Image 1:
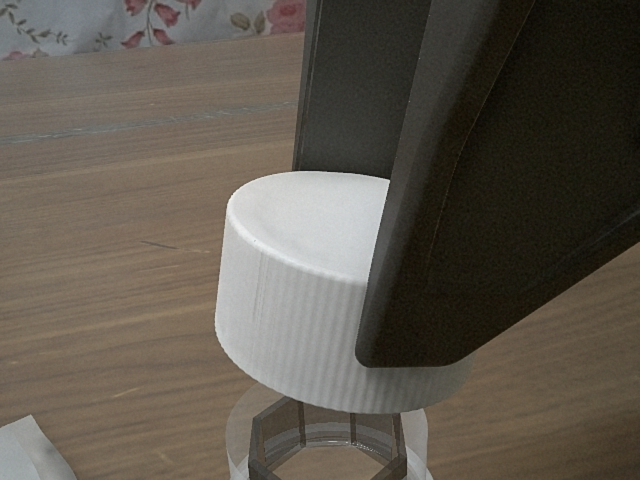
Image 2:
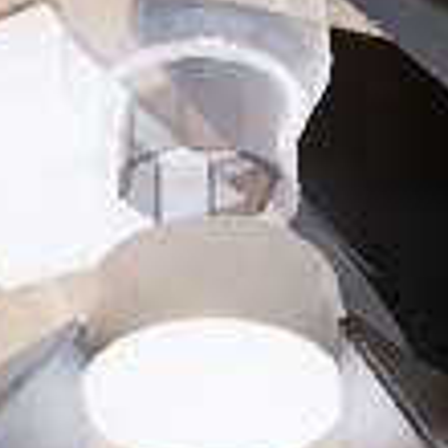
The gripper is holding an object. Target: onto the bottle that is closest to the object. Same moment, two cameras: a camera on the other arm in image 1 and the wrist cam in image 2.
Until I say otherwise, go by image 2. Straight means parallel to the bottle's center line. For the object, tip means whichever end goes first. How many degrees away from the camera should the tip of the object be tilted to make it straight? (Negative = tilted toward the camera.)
-11°

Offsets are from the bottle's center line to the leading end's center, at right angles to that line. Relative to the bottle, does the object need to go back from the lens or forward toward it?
Back from the lens, 3 mm.

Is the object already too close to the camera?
Yes

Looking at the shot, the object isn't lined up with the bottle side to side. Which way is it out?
Right

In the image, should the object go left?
Yes
